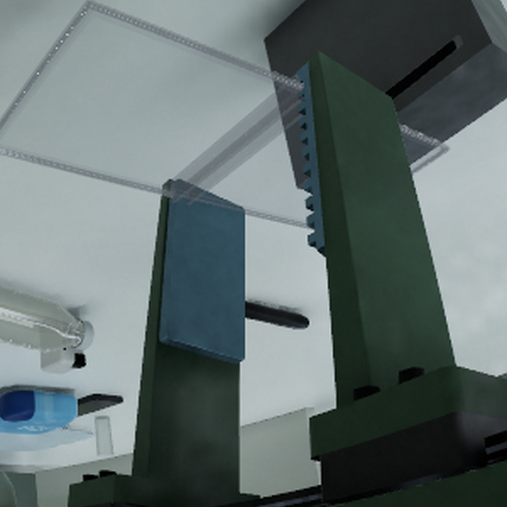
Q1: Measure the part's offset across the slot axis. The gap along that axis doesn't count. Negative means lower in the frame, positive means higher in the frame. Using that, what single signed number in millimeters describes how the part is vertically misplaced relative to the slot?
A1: -28.8 mm
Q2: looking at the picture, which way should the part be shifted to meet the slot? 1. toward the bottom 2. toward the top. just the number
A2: 2
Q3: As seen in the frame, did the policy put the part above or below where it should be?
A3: Below
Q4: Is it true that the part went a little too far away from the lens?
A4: No
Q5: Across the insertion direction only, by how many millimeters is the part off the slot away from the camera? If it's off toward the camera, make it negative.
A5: -16.5 mm
